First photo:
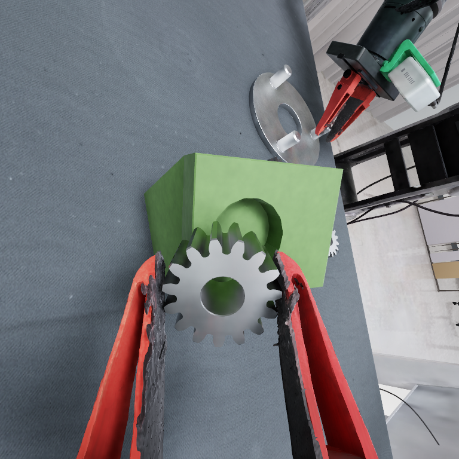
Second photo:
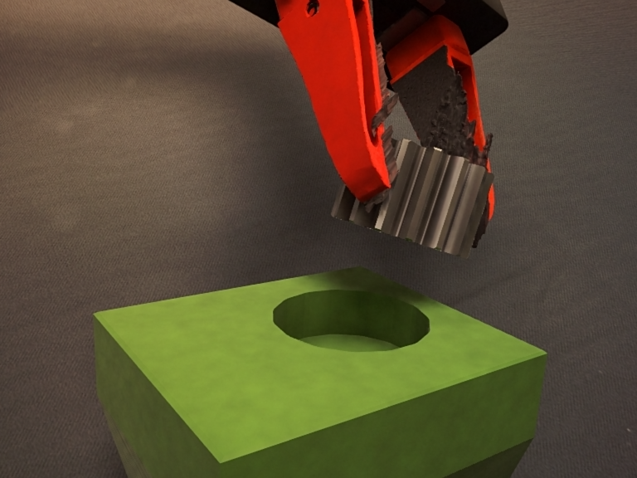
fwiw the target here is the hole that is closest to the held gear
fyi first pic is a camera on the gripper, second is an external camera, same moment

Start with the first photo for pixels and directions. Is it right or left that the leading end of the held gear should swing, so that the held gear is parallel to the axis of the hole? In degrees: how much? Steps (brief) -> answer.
Leading end at [221, 266]
20 mm back along its center line: [222, 288]
If it were straight, that would be at [240, 286]
The difference has a component of 17.2 px left
At about 2.53 px/mm, that's 17.2 / 2.53 = 6.8 mm
Its back end leans asin(6.8 / 20) = 20° that way, so its leading end points right
Answer: 20° left
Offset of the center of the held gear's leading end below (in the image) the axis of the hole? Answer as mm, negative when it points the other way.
5.9
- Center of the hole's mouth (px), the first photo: [248, 238]
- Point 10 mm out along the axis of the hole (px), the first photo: [257, 243]
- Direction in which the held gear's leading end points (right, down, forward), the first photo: [-0.04, -0.26, 0.96]
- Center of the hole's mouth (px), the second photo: [351, 317]
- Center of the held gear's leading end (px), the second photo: [398, 237]
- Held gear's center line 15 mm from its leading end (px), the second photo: [413, 189]
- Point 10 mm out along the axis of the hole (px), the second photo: [353, 283]
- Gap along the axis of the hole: 18.6 mm
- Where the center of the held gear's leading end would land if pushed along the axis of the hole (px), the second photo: [393, 295]
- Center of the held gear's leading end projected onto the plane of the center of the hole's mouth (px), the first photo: [209, 253]
